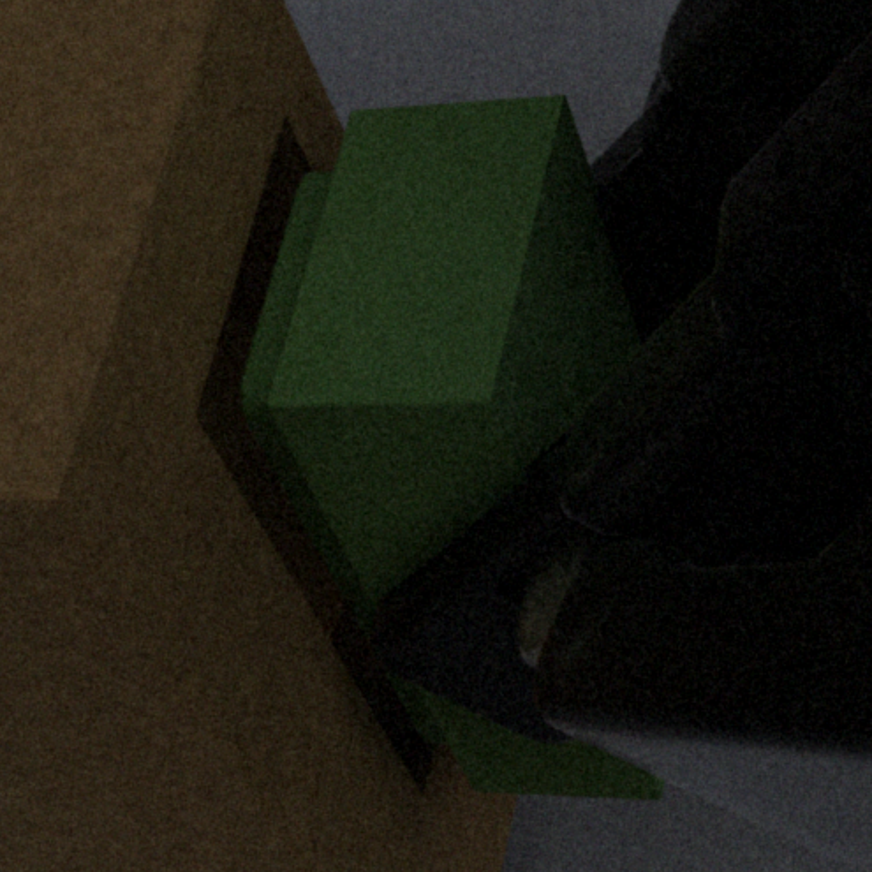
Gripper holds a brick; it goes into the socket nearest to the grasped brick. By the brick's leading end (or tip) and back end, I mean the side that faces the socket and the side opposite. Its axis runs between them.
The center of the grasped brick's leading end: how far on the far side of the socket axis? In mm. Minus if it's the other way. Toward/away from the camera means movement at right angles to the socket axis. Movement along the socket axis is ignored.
-1.9

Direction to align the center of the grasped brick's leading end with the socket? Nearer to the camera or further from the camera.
Further

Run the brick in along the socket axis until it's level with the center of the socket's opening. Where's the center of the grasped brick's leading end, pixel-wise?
[351, 477]

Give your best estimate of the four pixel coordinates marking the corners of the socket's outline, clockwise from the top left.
[285, 113], [485, 529], [422, 795], [195, 416]

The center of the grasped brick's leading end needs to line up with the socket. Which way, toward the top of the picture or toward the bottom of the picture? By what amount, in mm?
Down, 0.3 mm

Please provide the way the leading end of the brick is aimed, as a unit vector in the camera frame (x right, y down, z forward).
[-0.90, -0.05, 0.44]

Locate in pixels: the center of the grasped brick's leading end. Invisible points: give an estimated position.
[369, 476]

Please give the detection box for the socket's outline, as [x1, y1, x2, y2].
[195, 113, 485, 795]

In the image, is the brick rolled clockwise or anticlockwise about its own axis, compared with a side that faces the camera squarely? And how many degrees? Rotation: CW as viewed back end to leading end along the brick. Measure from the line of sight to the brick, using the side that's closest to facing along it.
Clockwise, 36 degrees

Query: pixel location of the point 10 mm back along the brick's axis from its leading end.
[470, 475]

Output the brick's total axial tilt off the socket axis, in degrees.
0 degrees
